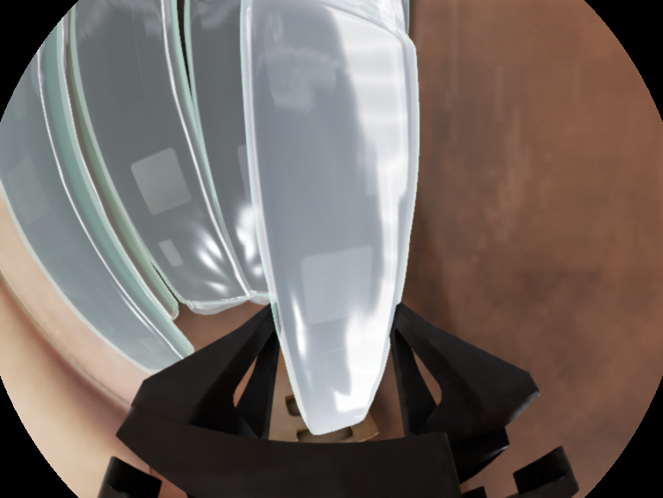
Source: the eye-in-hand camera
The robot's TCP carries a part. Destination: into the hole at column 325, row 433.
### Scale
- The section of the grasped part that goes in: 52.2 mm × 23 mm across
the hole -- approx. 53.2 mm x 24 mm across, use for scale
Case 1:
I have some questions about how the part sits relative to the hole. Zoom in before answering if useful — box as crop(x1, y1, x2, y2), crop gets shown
crop(260, 238, 520, 498)
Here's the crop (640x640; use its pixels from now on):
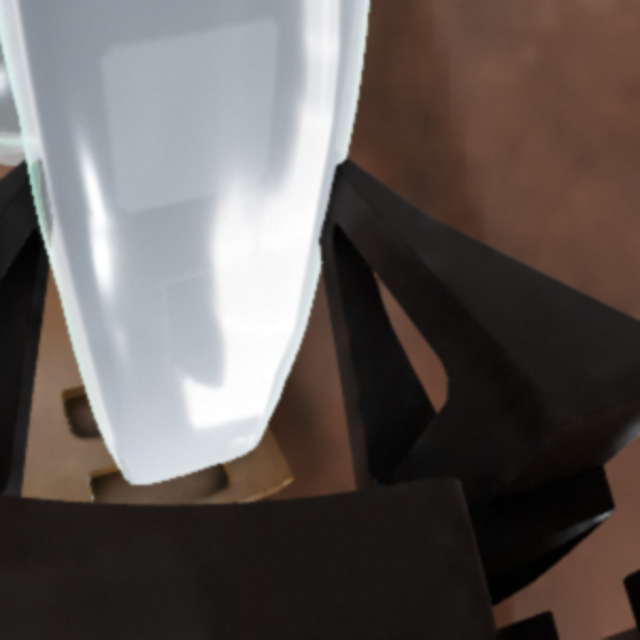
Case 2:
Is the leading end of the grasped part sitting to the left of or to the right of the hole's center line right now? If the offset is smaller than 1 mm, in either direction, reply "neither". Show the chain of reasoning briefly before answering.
Leading end at (187, 446), hole at (161, 481)
Gap along the axis ≈ 15.0 mm
Pushed straight in, it lands at (184, 454)
Its miss has a component of 22.9 px to the right
Scale that way ≈ 2.66 px/mm
Offset = 22.9 / 2.66 = 8.6 mm
=> right
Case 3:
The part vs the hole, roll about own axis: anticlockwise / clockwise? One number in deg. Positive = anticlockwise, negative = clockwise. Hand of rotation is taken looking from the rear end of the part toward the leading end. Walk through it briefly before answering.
Across its leading end, its midline runs from (118, 466) to (253, 423)
Matched to the hole, that would run from (119, 468) to (252, 422)
So it's rolled about 1° clockwise
=> -1
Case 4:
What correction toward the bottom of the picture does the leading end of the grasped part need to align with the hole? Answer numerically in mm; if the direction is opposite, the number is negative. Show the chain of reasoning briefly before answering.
Leading end at (187, 446), hole at (161, 481)
Gap along the axis ≈ 15.0 mm
Pushed straight in, it lands at (184, 454)
Its miss has a component of 27.4 px toward the top of the picture
Scale that way ≈ 2.38 px/mm
Offset = 27.4 / 2.38 = 11.5 mm
=> +11.5
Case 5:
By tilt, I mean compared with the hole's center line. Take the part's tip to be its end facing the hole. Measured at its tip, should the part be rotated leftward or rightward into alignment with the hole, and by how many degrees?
Leftward, 4°
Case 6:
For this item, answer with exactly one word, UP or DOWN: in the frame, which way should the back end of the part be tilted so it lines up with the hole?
DOWN
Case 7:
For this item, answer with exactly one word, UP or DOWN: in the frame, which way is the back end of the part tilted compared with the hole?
UP
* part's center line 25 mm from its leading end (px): (187, 421)
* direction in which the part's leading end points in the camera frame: [0.02, 0.87, 0.49]
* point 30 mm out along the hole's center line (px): (164, 467)
